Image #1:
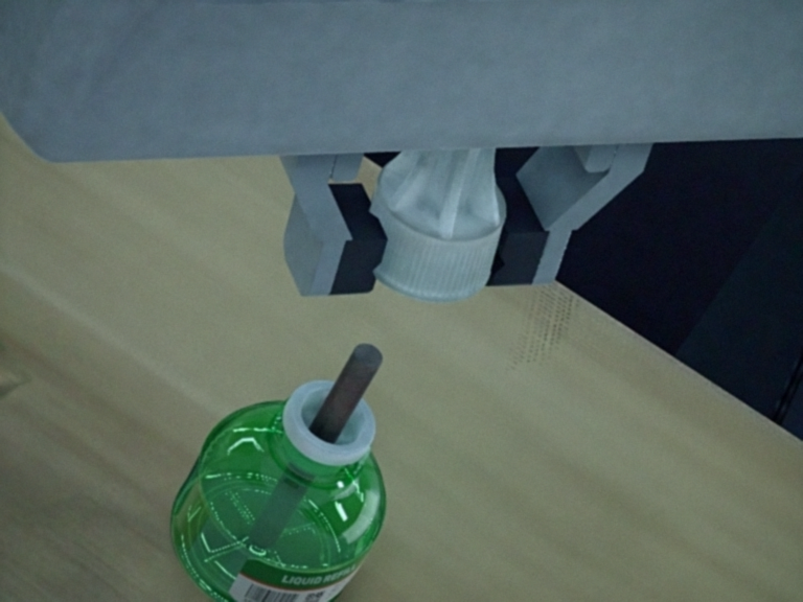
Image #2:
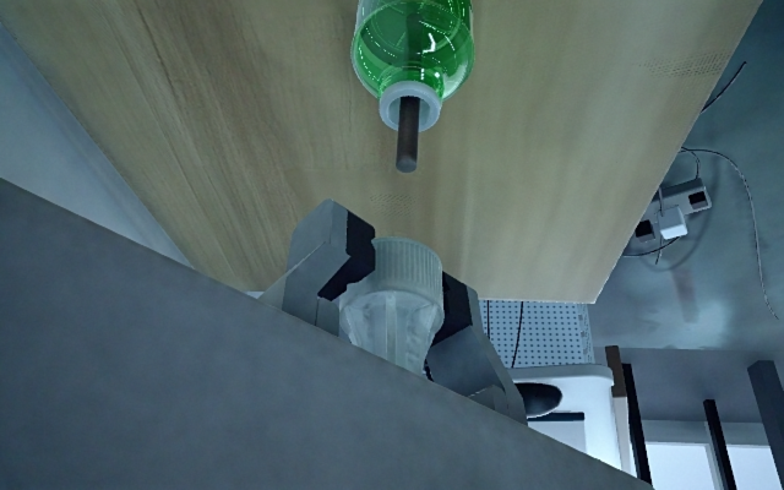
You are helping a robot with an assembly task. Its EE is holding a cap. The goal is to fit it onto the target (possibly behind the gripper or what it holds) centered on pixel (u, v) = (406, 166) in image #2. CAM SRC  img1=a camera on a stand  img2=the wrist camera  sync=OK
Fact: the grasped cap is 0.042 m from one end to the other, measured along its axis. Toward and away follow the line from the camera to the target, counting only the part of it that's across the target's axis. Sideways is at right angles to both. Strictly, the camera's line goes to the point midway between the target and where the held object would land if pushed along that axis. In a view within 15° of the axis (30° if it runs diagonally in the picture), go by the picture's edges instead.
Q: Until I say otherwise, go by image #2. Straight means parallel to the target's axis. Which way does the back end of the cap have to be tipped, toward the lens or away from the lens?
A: Away from the lens

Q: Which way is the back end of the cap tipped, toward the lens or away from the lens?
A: Toward the lens

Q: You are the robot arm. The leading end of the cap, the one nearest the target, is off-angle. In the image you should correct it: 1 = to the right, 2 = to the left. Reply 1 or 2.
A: 1

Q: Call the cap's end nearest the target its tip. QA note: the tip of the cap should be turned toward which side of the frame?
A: Right

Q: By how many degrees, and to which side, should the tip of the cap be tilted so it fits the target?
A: 4° to the right

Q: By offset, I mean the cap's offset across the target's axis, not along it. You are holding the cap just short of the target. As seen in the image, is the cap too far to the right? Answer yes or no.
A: No
